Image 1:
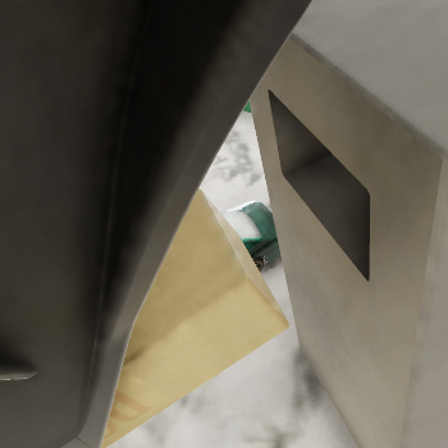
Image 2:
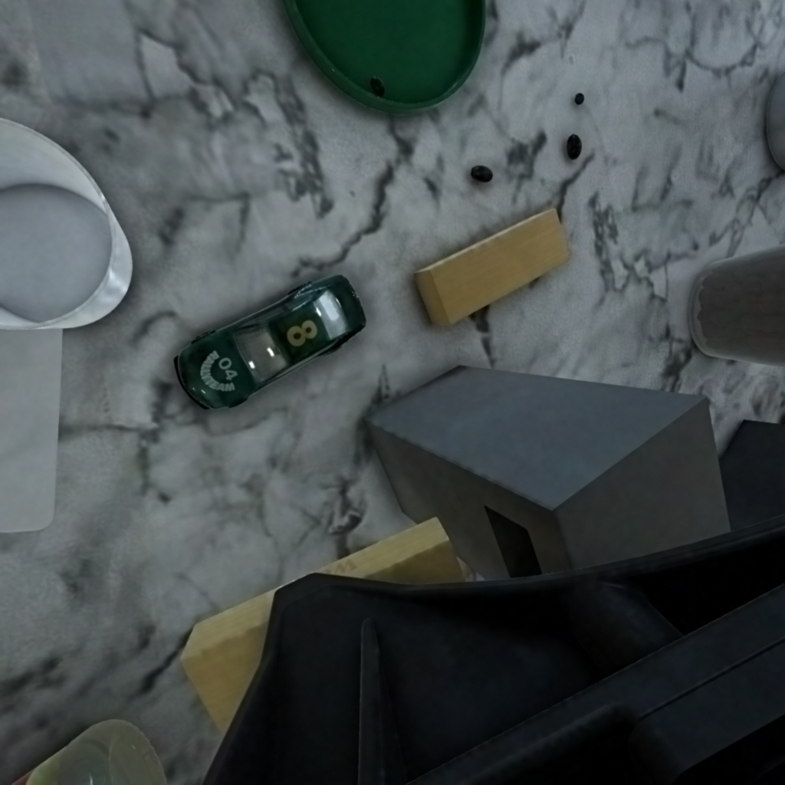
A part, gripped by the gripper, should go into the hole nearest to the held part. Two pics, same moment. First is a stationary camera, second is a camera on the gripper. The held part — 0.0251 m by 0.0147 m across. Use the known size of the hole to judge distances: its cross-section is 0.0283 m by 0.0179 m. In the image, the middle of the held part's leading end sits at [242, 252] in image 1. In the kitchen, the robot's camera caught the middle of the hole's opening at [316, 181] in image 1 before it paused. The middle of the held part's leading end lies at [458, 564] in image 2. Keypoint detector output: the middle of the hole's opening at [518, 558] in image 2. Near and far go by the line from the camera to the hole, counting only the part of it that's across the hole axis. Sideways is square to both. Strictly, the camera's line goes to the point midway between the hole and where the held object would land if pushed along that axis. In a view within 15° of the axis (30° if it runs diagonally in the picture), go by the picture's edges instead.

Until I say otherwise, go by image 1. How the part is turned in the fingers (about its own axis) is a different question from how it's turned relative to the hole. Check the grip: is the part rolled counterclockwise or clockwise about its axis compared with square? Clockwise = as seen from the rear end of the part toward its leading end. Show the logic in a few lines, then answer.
Across its leading end, its midline runs from [220, 225] to [262, 275]
Square in the fingers, that would run from [222, 229] to [260, 271]
So it's rolled about 8° counterclockwise
Answer: counterclockwise
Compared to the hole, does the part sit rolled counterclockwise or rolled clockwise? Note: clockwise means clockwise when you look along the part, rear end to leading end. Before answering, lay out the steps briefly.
Across its leading end, its midline runs from [220, 225] to [262, 275]
Matched to the hole, that would run from [221, 228] to [260, 272]
So it's rolled about 6° counterclockwise
Answer: counterclockwise
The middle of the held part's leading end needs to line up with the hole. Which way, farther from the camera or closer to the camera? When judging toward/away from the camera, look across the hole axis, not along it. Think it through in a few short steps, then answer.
Image 1: leading end at [242, 252], hole at [316, 181]
Image 2: leading end at [458, 564], hole at [518, 558]
Let g be the gap along the axis, d the offset away from image 1's camera, and s the offset downward in image 1
s ≈ 5.4 mm
In image 1 it looks 15.2 mm out along the axis: 0.95 g + 0.31 d - 0.01 s = 15.2
In image 2 it looks -8.1 mm across the axis (down is positive): -1.0 d + 0.06 s = -8.1
Solving: g = 13.3 mm, d = 8.4 mm
Answer: closer
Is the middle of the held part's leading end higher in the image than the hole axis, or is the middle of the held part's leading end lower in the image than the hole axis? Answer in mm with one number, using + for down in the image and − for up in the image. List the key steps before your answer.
Leading end at [242, 252], hole at [316, 181]
Gap along the axis ≈ 13.3 mm
Pushed straight in, it lands at [315, 219]
Its miss has a component of 34.5 px down in the image
Scale that way ≈ 6.37 px/mm
Offset = 34.5 / 6.37 = 5.4 mm
Answer: 5.4
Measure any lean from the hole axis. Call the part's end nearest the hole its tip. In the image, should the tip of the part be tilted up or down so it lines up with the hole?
down
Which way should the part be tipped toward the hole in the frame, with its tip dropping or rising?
dropping
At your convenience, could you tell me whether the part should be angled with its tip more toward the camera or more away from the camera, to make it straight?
Away
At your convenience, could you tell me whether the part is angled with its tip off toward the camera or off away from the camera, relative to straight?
Toward
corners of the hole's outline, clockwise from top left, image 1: [267, 87], [370, 192], [369, 283], [282, 174]
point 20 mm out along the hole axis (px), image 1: [193, 236]
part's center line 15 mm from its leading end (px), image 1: [169, 303]
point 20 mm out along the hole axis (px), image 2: [461, 602]
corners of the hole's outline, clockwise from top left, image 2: [483, 504], [527, 529], [556, 615], [511, 582]
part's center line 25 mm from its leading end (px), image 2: [376, 602]
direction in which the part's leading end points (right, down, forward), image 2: [0.92, -0.39, 0.07]
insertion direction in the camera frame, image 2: [0.83, -0.44, 0.33]
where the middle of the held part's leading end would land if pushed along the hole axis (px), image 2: [494, 538]
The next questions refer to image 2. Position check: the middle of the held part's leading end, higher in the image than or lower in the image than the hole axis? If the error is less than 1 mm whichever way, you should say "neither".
higher
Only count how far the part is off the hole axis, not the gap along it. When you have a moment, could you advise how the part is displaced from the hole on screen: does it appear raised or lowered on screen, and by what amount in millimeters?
Raised, 7.9 mm
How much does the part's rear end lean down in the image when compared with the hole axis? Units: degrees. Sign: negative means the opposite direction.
-11
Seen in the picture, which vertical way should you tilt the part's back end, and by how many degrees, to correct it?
Down, 11°
